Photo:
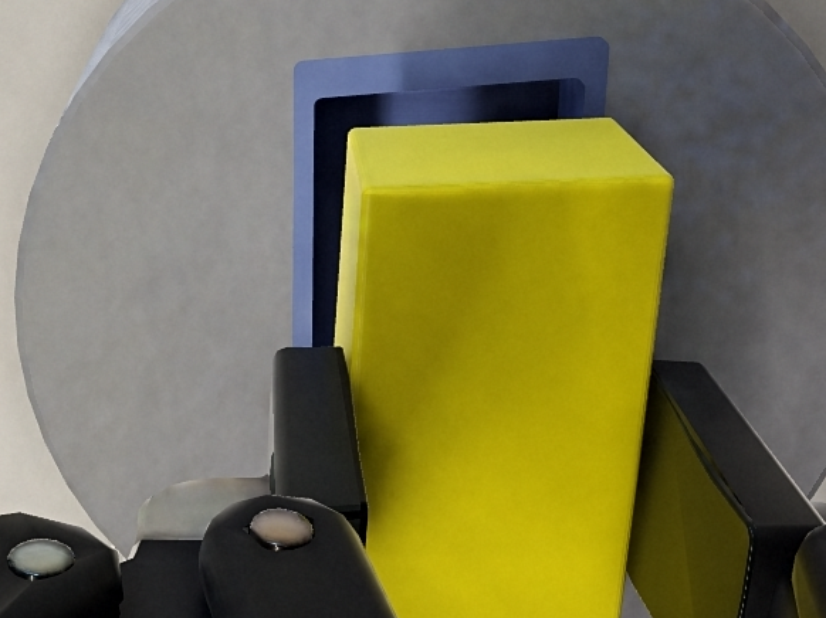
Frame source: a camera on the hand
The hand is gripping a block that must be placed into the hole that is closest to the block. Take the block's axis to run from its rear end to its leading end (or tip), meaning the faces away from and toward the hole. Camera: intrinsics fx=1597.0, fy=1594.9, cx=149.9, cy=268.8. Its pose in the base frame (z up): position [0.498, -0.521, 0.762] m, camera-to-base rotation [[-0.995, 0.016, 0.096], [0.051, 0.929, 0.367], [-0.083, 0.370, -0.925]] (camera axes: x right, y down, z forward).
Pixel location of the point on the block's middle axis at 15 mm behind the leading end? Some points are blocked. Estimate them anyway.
(476, 419)
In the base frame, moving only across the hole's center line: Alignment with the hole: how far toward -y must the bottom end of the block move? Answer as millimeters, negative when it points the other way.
-0.3
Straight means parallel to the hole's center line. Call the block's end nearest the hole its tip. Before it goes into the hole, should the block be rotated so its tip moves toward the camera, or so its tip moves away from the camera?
It should be rotated so its tip moves toward the camera.
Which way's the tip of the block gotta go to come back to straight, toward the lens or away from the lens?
Toward
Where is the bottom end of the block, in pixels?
(458, 367)
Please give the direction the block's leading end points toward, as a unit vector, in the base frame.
[0.03, 0.06, -1.00]
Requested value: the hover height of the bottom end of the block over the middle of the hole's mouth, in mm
12.7 mm
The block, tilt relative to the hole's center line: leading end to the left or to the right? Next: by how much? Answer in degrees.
left, 2.7°
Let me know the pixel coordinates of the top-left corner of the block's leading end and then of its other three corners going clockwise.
(348, 110), (615, 120), (558, 604), (316, 593)
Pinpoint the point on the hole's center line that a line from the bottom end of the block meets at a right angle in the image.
(448, 370)
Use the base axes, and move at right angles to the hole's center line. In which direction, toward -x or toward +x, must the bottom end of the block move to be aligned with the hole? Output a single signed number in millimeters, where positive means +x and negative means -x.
1.1
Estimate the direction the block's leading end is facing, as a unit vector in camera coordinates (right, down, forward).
[0.05, -0.31, 0.95]
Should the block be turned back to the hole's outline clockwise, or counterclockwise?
counterclockwise
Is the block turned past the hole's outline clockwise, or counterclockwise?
clockwise
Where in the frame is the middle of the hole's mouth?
(439, 326)
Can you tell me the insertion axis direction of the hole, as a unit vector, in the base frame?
[0.00, 0.00, -1.00]
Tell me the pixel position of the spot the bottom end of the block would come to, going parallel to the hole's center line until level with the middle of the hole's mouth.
(448, 324)
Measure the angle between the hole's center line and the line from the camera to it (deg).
24.3°
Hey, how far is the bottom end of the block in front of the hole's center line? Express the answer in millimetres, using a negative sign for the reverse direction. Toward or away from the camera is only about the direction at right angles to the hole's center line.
0.1
